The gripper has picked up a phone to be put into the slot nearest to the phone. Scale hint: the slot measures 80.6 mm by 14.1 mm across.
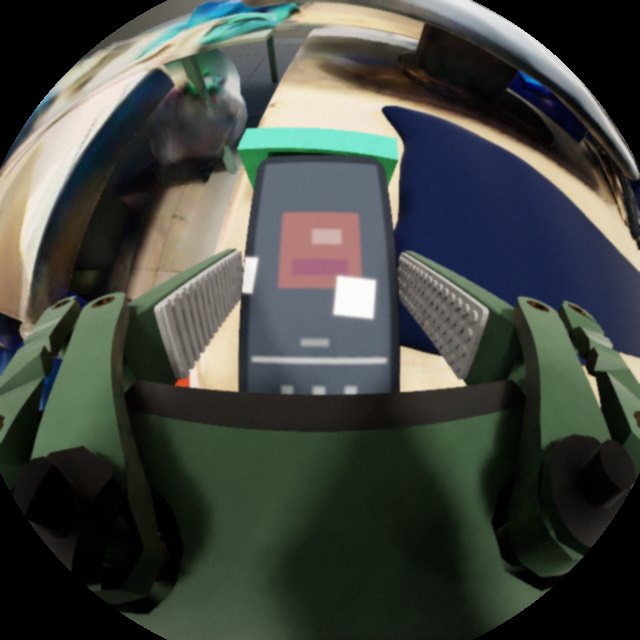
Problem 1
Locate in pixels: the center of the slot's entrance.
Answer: [321, 159]
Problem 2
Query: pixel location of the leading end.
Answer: [321, 158]
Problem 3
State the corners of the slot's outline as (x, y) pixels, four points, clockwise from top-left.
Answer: [266, 151], [377, 160], [374, 172], [269, 164]
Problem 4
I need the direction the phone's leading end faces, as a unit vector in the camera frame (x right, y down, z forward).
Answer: [0.01, -0.99, 0.13]
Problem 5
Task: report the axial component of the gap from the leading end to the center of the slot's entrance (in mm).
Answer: 24.2
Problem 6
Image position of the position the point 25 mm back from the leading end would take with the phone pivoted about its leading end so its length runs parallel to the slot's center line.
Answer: [316, 188]
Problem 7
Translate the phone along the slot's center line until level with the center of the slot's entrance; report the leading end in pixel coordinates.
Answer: [325, 134]
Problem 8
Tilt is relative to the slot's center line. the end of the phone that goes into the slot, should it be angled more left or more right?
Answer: right
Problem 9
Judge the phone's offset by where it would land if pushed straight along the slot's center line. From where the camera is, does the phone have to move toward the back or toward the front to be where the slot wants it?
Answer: back
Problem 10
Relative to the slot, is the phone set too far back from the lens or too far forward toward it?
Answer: Too far forward toward the lens, 25.4 mm.
